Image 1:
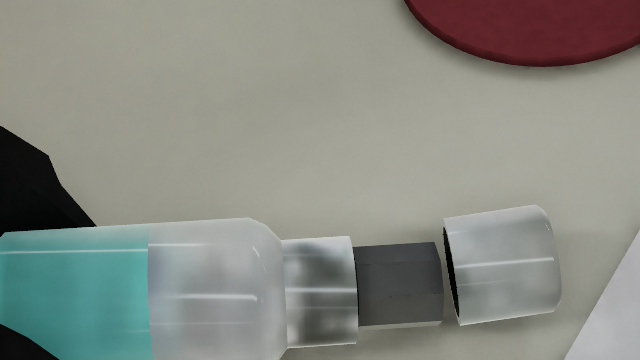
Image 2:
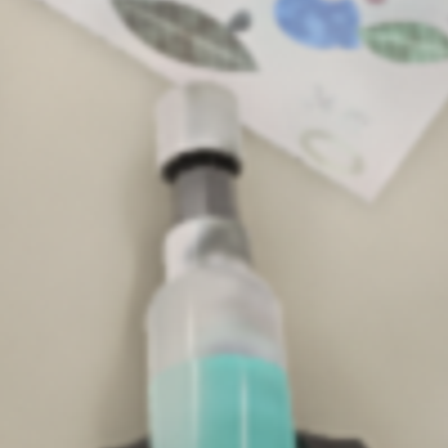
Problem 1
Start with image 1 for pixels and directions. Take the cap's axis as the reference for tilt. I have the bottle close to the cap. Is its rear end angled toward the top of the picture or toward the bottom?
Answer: Top
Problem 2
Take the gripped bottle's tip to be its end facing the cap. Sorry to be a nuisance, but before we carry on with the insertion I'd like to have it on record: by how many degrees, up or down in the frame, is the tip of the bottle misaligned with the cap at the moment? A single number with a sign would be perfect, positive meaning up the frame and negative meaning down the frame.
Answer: -4.7°
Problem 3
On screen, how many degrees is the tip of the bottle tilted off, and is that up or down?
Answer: 4.7°, down
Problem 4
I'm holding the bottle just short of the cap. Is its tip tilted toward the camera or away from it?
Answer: Away from the camera.
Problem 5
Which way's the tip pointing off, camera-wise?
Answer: Away from the camera.
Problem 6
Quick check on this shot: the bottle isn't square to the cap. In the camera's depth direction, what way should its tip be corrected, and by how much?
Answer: Toward the camera, 7.1°
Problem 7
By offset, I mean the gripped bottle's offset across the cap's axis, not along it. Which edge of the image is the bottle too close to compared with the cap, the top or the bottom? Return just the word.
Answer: bottom
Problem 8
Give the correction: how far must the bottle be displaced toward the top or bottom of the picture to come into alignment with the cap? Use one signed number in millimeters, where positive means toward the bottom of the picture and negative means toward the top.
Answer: -2.2 mm
